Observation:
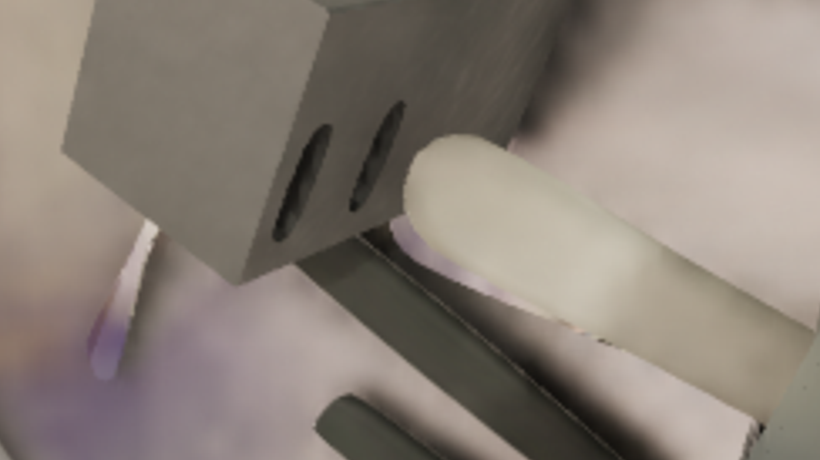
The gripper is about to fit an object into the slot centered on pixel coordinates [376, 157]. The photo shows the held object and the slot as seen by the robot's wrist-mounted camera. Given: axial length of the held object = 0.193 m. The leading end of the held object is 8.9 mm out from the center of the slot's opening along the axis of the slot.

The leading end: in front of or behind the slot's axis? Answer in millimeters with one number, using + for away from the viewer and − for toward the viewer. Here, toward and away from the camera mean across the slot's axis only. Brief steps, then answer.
Leading end at [410, 169], slot at [376, 157]
Gap along the axis ≈ 8.9 mm
Pushed straight in, it lands at [364, 139]
Its miss has a component of 20.4 px toward the viewer
Scale that way ≈ 2.73 px/mm
Offset = 20.4 / 2.73 = 7.5 mm
So: -7.5
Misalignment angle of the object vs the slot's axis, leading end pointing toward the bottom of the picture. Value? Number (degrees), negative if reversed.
4
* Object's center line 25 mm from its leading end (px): [556, 250]
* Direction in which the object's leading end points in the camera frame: [-0.79, -0.47, 0.40]
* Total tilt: 5°
